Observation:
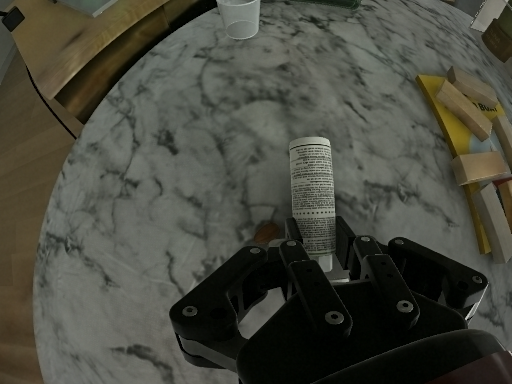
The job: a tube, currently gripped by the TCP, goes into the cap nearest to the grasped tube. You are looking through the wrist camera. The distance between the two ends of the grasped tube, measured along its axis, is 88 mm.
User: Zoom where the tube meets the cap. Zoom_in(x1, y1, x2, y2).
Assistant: zoom_in(230, 160, 410, 340)
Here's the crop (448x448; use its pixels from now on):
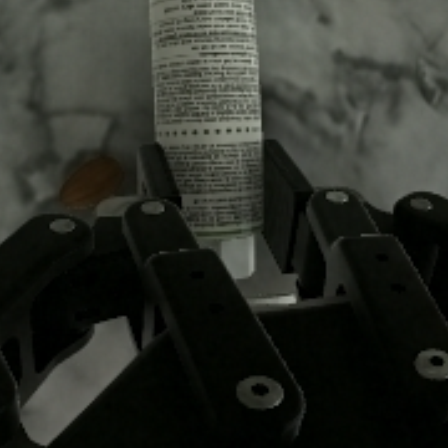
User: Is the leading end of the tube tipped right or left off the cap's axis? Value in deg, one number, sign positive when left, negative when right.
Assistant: 3.0
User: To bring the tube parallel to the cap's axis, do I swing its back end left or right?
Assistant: left
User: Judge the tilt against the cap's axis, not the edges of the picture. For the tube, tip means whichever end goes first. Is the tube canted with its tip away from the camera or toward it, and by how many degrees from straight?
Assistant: Tip away from the camera, 12.6°
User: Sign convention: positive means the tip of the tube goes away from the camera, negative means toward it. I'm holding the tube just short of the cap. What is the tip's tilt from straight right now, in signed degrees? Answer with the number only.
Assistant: 12.6
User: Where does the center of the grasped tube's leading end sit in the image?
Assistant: (212, 272)
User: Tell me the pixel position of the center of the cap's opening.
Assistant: (247, 298)
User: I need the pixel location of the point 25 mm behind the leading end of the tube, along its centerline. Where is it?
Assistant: (210, 182)
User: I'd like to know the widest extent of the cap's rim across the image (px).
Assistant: 92
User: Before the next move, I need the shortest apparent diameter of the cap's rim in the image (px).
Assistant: 4
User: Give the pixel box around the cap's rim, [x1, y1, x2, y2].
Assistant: [201, 293, 292, 302]
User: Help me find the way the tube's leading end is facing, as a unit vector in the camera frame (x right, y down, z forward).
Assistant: [0.03, 0.99, -0.09]
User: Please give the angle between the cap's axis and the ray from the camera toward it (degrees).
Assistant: 87.4
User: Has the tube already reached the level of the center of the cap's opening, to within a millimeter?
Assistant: no
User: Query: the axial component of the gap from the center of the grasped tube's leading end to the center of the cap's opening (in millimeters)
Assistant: 7.7
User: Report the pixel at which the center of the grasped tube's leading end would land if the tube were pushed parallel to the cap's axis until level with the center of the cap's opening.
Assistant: (213, 300)
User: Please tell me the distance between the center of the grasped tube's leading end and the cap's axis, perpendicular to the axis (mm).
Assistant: 9.3
